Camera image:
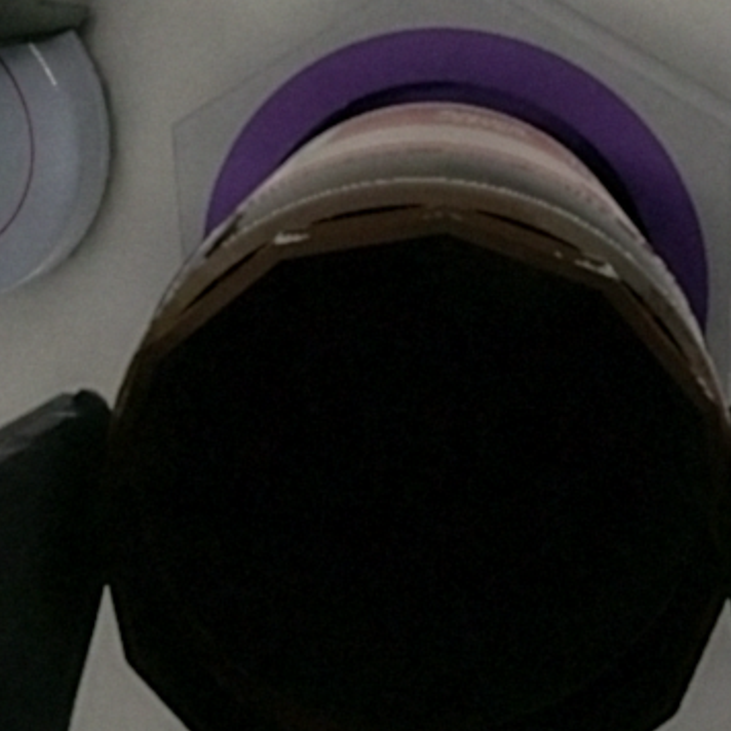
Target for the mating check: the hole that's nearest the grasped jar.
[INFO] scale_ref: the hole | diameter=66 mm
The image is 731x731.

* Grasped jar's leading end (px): (434, 307)
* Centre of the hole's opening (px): (446, 288)
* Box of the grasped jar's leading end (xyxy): [241, 113, 628, 492]
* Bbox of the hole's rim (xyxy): [248, 80, 655, 479]
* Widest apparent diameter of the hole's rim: 415 px
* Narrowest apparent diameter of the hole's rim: 388 px
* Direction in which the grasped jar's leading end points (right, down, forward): [0.00, -0.19, 0.98]
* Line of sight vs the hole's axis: 20.2°
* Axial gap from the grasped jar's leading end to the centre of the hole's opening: 11.8 mm
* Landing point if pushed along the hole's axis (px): (450, 286)
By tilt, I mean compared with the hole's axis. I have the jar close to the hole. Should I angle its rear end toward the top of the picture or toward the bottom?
Bottom
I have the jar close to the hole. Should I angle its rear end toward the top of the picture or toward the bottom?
Bottom
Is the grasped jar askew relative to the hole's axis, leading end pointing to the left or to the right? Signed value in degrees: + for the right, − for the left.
-11.3
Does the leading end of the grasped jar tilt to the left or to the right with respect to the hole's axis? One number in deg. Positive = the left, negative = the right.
11.3
